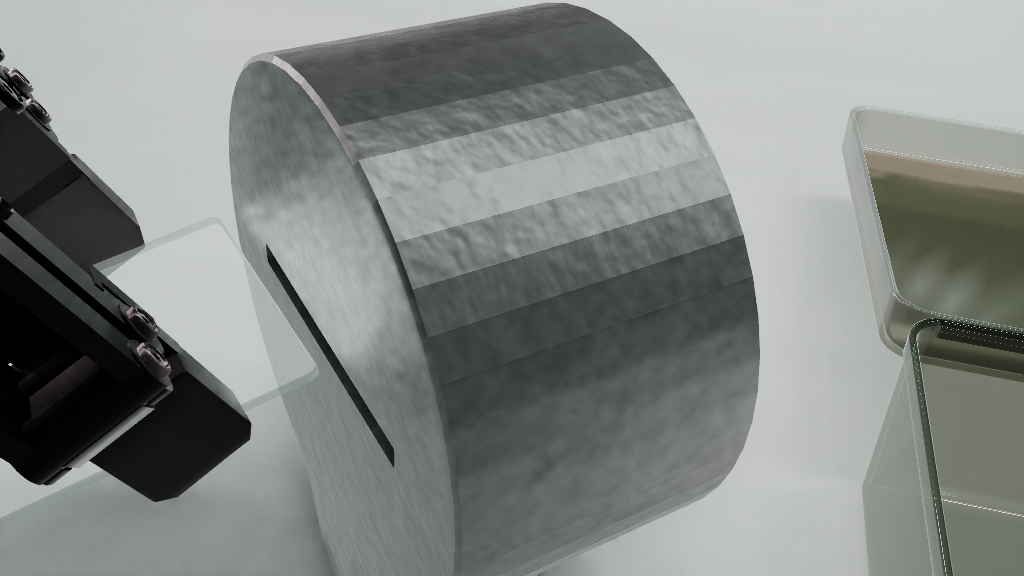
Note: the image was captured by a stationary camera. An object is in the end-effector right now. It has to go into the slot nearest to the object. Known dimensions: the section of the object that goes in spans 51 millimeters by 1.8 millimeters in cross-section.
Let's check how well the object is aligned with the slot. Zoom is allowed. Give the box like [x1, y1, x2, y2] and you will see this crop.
[60, 80, 530, 550]
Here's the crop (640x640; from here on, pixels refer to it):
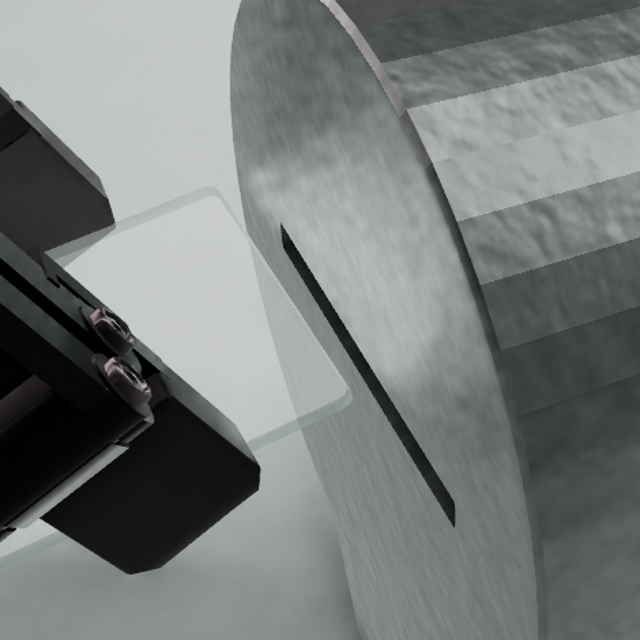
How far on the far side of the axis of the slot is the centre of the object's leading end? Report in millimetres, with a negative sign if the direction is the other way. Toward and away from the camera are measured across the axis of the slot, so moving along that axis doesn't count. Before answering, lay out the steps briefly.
Leading end at (279, 282), slot at (359, 360)
Gap along the axis ≈ 2.5 mm
Pushed straight in, it lands at (298, 277)
Its miss has a component of 33.7 px further from the camera
Scale that way ≈ 1.93 px/mm
Offset = 33.7 / 1.93 = 17.5 mm
So: +17.5
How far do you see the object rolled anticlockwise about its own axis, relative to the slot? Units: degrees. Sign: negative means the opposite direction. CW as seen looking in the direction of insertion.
+4
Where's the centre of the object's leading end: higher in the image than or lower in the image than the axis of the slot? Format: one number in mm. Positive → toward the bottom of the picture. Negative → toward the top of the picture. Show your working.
Leading end at (279, 282), slot at (359, 360)
Gap along the axis ≈ 2.5 mm
Pushed straight in, it lands at (298, 277)
Its miss has a component of 97.5 px toward the top of the picture
Scale that way ≈ 8.08 px/mm
Offset = 97.5 / 8.08 = 12.1 mm
So: -12.1
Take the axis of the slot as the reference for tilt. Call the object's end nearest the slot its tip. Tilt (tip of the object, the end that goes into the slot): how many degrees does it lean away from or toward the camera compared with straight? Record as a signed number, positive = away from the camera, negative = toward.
-6°
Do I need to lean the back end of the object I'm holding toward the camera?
Yes.
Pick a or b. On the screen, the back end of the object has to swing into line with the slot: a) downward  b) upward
b
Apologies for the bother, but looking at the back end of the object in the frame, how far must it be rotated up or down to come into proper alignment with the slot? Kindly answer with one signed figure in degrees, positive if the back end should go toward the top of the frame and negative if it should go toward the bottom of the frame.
+8°
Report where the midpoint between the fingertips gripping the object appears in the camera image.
(121, 357)
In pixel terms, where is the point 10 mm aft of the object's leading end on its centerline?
(205, 314)
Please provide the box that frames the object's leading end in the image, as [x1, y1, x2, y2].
[215, 182, 356, 402]
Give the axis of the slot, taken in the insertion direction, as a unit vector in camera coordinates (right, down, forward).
[0.86, -0.27, 0.43]
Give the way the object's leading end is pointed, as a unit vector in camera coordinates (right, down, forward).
[0.85, -0.41, 0.33]
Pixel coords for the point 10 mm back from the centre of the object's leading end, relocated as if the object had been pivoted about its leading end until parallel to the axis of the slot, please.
(202, 304)
